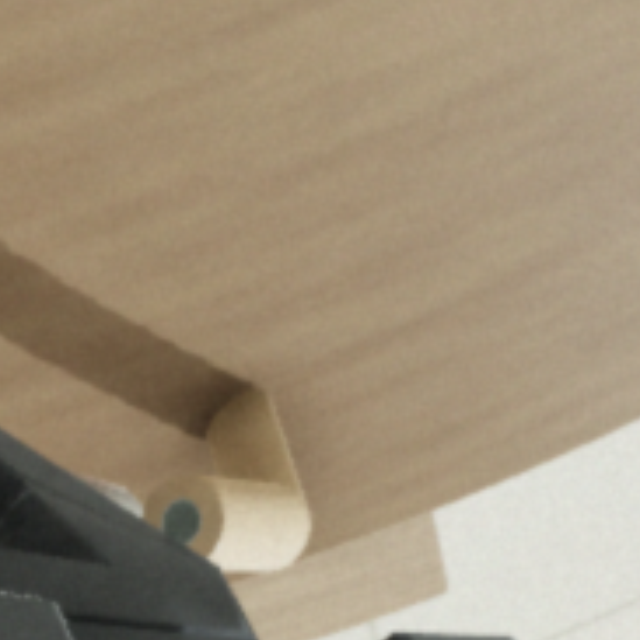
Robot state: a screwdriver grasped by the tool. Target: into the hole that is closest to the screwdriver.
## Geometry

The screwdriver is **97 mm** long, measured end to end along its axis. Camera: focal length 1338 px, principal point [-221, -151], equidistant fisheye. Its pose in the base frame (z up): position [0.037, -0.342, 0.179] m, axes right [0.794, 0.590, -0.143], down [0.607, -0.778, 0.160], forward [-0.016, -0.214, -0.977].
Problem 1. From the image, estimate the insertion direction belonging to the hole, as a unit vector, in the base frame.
[0.82, 0.00, -0.57]
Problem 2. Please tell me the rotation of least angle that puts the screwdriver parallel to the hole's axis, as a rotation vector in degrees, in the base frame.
[-3, 23, -5]
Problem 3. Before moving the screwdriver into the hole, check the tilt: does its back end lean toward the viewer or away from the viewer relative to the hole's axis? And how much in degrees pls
Unclear from this view: probably between 9.0 degrees away and 48.0 degrees away. I'd look again from closer, or from another side.
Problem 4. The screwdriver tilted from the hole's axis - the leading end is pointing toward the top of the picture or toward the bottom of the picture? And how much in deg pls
Can't tell exactly from this view: probably between 21.0 degrees up and 19.0 degrees down. I'd look again from closer, or from another side.
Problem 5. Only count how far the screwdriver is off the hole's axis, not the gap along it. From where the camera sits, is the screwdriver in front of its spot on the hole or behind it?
behind
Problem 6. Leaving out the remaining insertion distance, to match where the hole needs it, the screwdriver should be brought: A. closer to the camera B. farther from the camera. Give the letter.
A
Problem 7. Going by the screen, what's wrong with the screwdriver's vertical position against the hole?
It's high
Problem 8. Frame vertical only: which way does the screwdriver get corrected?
Toward the bottom
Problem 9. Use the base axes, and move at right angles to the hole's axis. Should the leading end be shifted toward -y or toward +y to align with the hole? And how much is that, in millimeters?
+y, 1.5 mm
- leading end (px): [139, 513]
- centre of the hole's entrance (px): [181, 522]
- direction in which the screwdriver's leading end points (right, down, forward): [0.86, 0.48, 0.16]
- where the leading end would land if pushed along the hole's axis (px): [163, 515]
